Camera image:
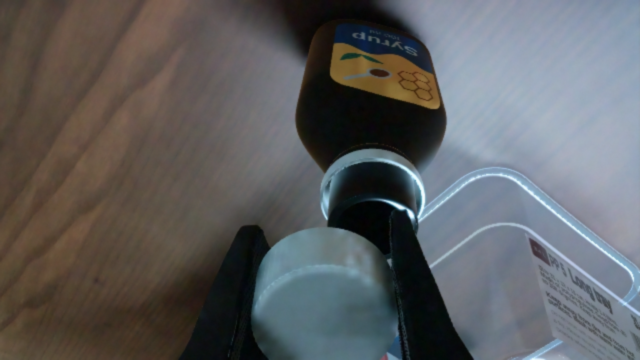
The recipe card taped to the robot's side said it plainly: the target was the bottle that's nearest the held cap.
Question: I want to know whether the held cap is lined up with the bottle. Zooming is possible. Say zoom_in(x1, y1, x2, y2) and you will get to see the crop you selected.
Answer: zoom_in(180, 40, 500, 360)
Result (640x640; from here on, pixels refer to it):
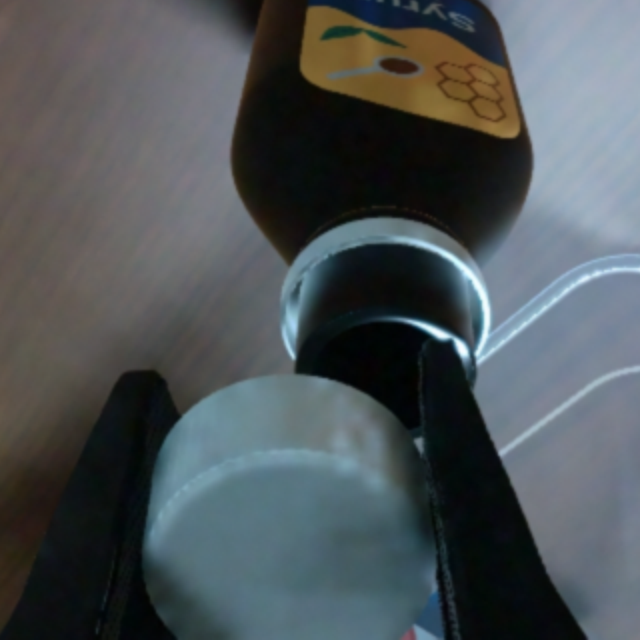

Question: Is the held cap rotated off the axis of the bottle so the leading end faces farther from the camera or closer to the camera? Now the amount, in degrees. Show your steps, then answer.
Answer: Leading end at (289, 492)
10 mm back along its center line: (289, 549)
If it were straight, that would be at (284, 562)
The difference has a component of 11.6 px closer to the camera
At about 6.49 px/mm, that's 11.6 / 6.49 = 1.8 mm
Its tail end leans asin(1.8 / 10) = 10° that way, so its leading end points farther from the camera
Answer: Farther, 10 degrees

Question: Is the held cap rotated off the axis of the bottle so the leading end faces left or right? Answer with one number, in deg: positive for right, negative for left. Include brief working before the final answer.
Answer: Leading end at (289, 492)
10 mm back along its center line: (289, 549)
If it were straight, that would be at (284, 562)
The difference has a component of 5.2 px right
At about 9.59 px/mm, that's 5.2 / 9.59 = 0.5 mm
Its tail end leans asin(0.5 / 10) = 3° that way, so its leading end points left
Answer: -3

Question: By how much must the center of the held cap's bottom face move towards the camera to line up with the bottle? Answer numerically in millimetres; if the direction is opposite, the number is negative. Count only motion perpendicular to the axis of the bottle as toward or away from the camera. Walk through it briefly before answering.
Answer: Leading end at (289, 492), bottle at (384, 379)
Gap along the axis ≈ 29.1 mm
Pushed straight on, it lands at (301, 331)
Its miss has a component of 45.3 px closer to the camera
Scale that way ≈ 5.81 px/mm
Offset = 45.3 / 5.81 = 7.8 mm
Answer: -7.8

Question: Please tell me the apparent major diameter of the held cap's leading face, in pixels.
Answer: 274 px

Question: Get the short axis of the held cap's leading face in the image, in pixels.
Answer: 226 px

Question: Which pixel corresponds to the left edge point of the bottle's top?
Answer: (292, 376)

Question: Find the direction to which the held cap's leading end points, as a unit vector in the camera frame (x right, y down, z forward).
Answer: [0.01, -0.43, 0.90]
